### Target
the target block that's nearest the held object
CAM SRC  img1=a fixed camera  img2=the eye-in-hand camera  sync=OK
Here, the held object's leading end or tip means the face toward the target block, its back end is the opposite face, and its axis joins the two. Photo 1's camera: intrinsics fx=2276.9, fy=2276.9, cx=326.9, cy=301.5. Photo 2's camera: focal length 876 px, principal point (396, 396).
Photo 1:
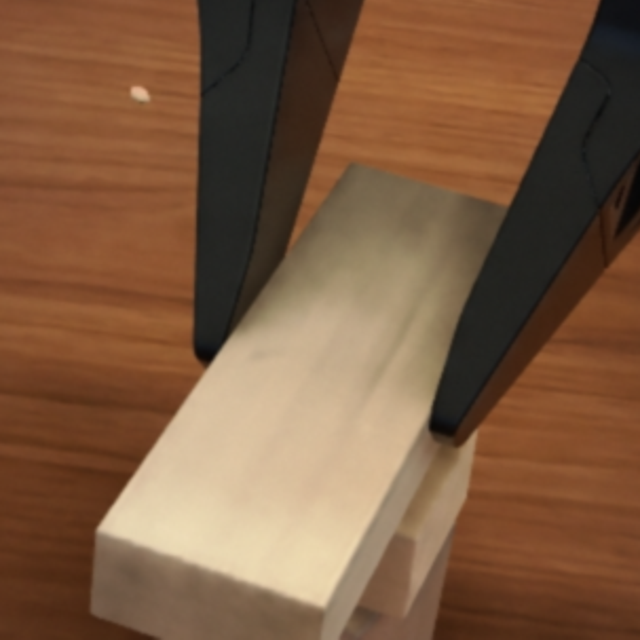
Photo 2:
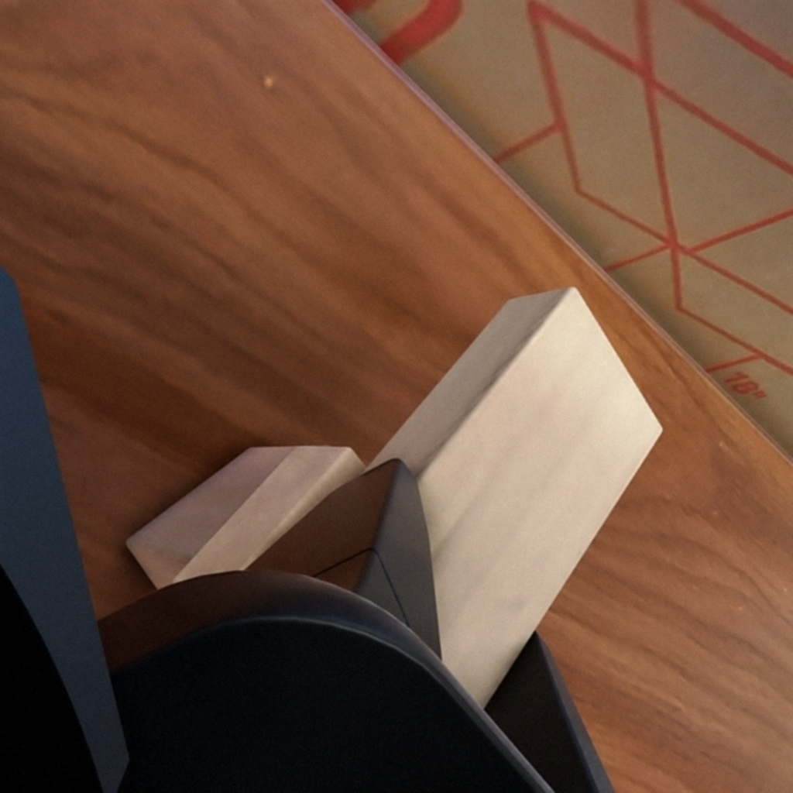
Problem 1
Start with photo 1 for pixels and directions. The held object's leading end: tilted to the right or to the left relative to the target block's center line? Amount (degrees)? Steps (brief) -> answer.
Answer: Leading end at (326, 438)
10 mm back along its center line: (334, 380)
If it were straight, that would be at (334, 380)
The difference has a component of 0.0 px to the right
At about 7.54 px/mm, that's 0.0 / 7.54 = 0.0 mm
Its back end leans asin(0.0 / 10) = 0° that way
Answer: 0°
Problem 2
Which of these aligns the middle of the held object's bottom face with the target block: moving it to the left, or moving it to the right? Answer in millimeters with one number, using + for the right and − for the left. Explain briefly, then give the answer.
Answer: Leading end at (326, 438), target block at (351, 443)
Gap along the axis ≈ 4.0 mm
Pushed straight on, it lands at (323, 460)
Its miss has a component of 24.7 px to the left
Scale that way ≈ 7.3 px/mm
Offset = 24.7 / 7.3 = 3.4 mm
Answer: 3.4
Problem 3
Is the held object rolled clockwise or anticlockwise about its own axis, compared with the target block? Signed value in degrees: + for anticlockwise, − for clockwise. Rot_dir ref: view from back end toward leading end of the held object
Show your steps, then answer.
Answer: Across its leading end, its midline runs from (227, 406) to (428, 470)
Matched to the target block, that would run from (228, 405) to (427, 472)
So it's rolled about 1° anticlockwise
Answer: 1
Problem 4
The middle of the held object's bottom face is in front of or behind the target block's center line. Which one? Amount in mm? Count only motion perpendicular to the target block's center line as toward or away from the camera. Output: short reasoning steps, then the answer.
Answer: Photo 1: leading end at (326, 438), target block at (351, 443)
Photo 2: leading end at (394, 574), target block at (348, 588)
Let g be the gap along the axis, d the offset away from photo 1's camera, and s the offset to the right in photo 1
s ≈ -3.4 mm
In photo 1 it looks 0.3 mm out along the axis: 0.77 g + 0.64 d = 0.3
In photo 2 it looks -3.4 mm across the axis (down is positive): 0.97 d - 0.24 s = -3.4
Solving: g = 4.0 mm, d = -4.3 mm
Answer: 4.3 mm in front
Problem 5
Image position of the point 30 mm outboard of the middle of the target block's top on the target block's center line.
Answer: (376, 267)
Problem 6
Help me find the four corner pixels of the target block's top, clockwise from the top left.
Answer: (291, 354), (484, 417), (416, 541), (210, 471)
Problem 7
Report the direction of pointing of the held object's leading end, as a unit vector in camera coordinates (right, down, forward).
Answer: [-0.11, 0.79, 0.60]
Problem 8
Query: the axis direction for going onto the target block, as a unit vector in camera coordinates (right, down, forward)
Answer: [-0.11, 0.80, 0.59]
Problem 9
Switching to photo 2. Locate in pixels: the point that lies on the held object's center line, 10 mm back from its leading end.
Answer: (439, 584)
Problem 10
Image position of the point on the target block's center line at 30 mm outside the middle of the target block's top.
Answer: (491, 625)
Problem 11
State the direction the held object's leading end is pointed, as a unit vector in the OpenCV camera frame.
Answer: [-0.59, 0.04, 0.81]
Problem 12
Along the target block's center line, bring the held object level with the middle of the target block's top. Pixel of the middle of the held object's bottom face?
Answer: (378, 571)
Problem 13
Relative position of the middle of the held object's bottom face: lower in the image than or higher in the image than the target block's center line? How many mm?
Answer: 3.3 mm higher
